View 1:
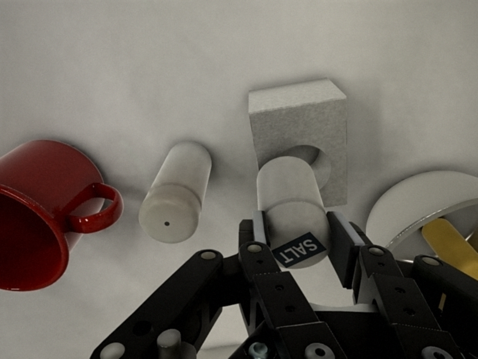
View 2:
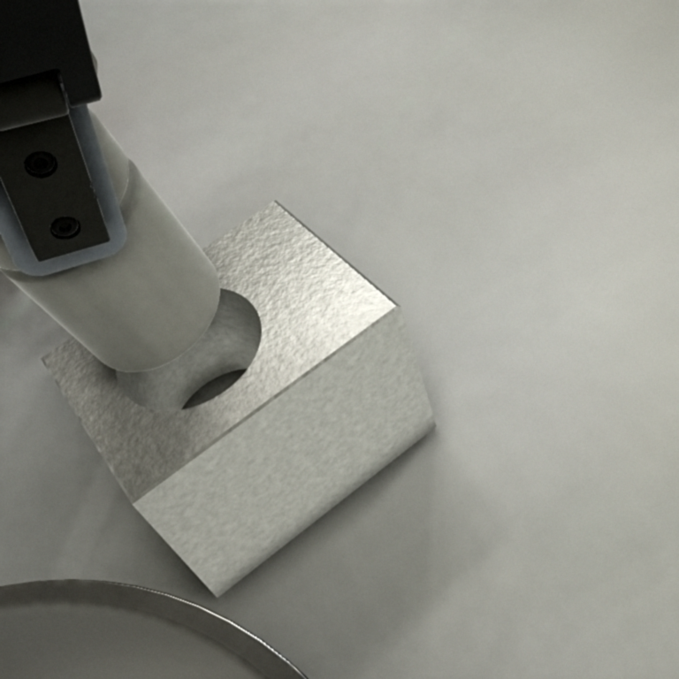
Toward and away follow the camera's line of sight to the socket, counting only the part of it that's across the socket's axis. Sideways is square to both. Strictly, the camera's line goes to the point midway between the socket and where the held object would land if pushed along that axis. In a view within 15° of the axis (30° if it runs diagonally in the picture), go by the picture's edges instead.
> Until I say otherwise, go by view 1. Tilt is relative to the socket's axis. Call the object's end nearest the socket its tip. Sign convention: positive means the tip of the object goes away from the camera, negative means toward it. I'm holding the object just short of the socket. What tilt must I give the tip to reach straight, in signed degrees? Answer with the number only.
7.8

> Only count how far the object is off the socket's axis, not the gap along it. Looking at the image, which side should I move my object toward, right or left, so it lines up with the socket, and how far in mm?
Right, 11.4 mm
